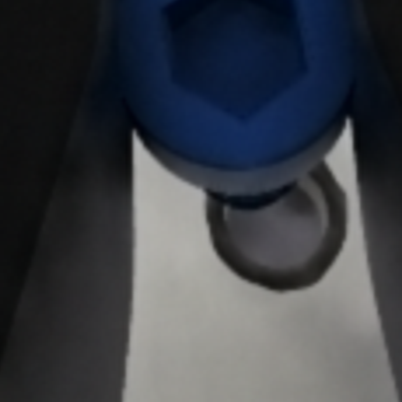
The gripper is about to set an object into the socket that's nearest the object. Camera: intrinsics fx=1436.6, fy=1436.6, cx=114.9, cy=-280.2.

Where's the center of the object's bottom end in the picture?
[244, 147]

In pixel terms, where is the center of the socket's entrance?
[275, 213]

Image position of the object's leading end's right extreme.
[306, 145]

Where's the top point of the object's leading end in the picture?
[242, 85]

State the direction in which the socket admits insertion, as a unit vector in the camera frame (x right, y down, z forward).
[0.08, 0.45, 0.89]

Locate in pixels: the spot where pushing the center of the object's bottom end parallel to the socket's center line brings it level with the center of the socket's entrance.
[243, 215]

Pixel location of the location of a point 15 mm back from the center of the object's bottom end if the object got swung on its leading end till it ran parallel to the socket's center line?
[245, 98]

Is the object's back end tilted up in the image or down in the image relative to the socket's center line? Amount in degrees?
0 degrees

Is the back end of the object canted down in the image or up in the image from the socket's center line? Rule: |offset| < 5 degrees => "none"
none

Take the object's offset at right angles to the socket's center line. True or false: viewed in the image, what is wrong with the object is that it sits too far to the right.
False

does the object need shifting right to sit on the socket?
yes

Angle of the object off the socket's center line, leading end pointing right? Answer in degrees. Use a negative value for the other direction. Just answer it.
1
